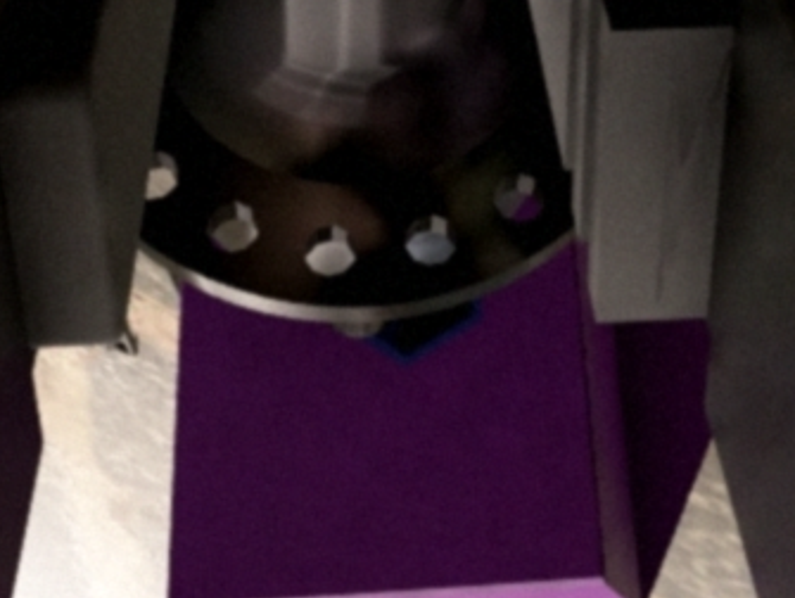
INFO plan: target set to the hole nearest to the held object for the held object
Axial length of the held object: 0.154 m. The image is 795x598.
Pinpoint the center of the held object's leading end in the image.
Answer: x=359, y=301

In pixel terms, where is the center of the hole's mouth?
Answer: x=409, y=277

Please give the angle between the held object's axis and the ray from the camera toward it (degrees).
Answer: 21

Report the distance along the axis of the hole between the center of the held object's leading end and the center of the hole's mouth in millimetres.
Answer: 9.2 mm

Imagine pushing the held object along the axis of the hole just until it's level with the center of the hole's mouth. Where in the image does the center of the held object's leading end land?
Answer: x=383, y=325

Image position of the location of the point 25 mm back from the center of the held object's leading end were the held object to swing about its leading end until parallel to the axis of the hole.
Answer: x=281, y=222

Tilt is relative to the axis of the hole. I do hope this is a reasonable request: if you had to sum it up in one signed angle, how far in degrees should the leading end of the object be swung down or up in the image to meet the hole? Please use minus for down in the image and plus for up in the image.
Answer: +6°

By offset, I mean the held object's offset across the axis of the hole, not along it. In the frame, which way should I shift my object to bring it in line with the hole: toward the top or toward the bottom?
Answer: top

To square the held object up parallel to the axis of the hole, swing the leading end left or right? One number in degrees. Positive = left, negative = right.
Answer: -14

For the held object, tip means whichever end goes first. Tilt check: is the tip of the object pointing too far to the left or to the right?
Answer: left

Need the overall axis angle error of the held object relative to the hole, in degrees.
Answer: 16
